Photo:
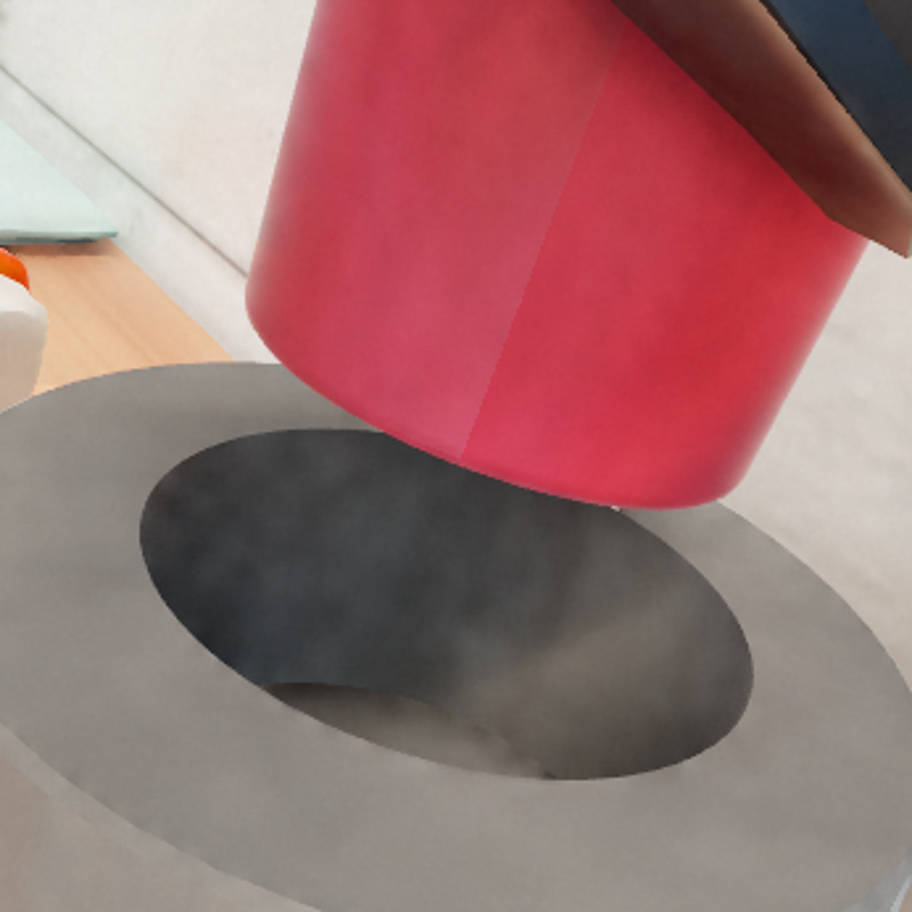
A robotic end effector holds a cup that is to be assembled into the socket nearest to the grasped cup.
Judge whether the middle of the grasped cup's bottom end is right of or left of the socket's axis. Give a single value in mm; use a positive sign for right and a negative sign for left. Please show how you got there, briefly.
Leading end at (496, 386), socket at (460, 571)
Gap along the axis ≈ 12.8 mm
Pushed straight in, it lands at (441, 556)
Its miss has a component of 21.6 px left
Scale that way ≈ 14.89 px/mm
Offset = 21.6 / 14.89 = 1.5 mm
Answer: -1.5
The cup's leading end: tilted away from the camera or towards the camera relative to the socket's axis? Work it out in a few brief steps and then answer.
If it were straight, the cup would be seen about 70° from end-on
It's seen about 73° from end-on
Its top leans 73 - 70 = 3° away from the camera, so its leading end points towards the camera
Answer: Towards
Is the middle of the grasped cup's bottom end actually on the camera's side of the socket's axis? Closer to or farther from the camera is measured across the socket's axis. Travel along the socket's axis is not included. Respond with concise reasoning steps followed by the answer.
Leading end at (496, 386), socket at (460, 571)
Gap along the axis ≈ 12.8 mm
Pushed straight in, it lands at (441, 556)
Its miss has a component of 8.5 px away from the camera
Scale that way ≈ 7.03 px/mm
Offset = 8.5 / 7.03 = 1.2 mm
Answer: No
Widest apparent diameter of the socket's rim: 633 px
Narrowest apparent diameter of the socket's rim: 309 px
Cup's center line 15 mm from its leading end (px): (578, 171)
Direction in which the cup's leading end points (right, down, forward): [-0.36, 0.91, 0.22]
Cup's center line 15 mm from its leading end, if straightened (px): (565, 168)
